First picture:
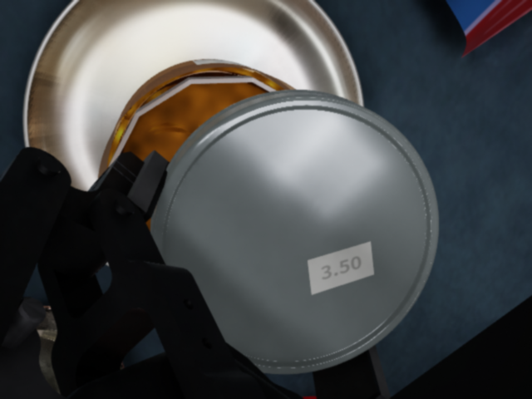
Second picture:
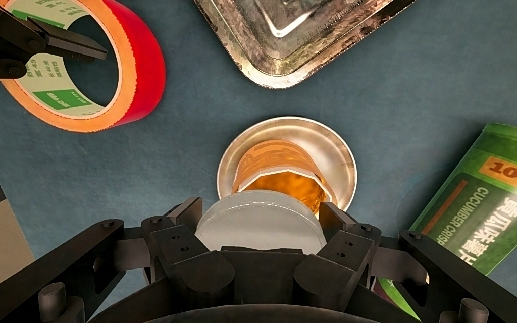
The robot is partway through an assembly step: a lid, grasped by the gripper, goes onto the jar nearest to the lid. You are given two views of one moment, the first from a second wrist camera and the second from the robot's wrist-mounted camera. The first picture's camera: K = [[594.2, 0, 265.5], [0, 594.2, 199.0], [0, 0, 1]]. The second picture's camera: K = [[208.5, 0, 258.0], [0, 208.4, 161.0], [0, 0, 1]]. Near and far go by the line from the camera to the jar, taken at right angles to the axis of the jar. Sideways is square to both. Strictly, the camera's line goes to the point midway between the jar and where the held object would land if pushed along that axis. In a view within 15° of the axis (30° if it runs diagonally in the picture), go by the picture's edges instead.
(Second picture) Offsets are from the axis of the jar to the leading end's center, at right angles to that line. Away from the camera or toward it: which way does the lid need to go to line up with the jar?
toward

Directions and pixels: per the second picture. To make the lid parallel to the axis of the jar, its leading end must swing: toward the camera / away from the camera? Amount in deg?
away, 0.5 deg
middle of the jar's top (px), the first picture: (225, 194)
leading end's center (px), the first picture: (292, 230)
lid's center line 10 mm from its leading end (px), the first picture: (299, 241)
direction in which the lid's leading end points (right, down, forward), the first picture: [-0.18, -0.26, 0.95]
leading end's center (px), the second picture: (259, 245)
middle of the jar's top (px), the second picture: (282, 216)
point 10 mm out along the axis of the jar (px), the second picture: (283, 225)
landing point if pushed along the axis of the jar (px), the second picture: (259, 223)
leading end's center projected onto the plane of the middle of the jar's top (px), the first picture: (277, 209)
